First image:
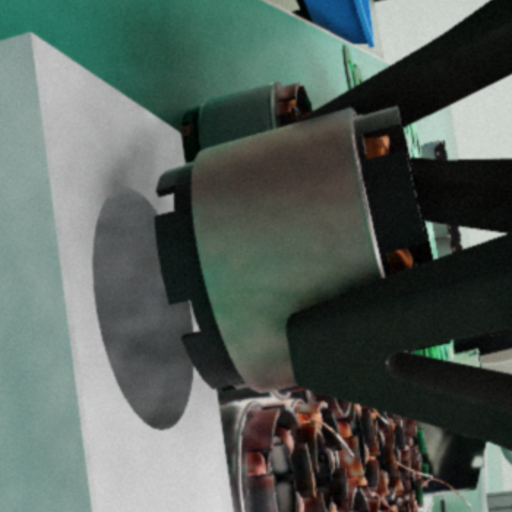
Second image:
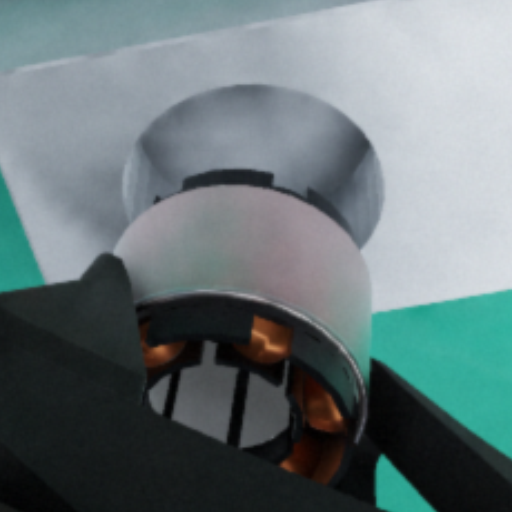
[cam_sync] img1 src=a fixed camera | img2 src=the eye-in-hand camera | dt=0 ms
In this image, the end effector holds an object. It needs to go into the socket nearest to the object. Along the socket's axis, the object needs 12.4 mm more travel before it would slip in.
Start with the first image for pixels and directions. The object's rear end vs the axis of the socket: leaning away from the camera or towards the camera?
Away
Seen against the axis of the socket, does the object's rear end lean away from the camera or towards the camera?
Away
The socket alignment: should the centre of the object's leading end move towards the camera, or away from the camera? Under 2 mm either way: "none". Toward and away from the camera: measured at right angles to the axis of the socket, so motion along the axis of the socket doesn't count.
Away
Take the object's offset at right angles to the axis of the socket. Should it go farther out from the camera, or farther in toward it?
Farther out from the camera, 5.2 mm.
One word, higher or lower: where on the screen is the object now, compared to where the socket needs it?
higher
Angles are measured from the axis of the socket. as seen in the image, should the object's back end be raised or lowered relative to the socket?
it should be lowered.
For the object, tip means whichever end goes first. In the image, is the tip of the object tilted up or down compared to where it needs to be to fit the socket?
down
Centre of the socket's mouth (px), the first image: (149, 308)
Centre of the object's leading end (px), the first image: (198, 281)
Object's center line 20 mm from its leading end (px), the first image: (305, 254)
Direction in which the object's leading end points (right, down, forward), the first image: [-0.95, 0.21, 0.24]
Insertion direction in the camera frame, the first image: [-0.94, 0.15, 0.29]
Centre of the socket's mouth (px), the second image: (253, 195)
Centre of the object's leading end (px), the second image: (243, 266)
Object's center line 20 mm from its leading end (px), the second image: (231, 343)
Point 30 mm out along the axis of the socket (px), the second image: (250, 308)
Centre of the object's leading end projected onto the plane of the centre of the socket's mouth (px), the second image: (245, 222)
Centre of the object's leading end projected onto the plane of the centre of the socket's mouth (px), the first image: (135, 292)
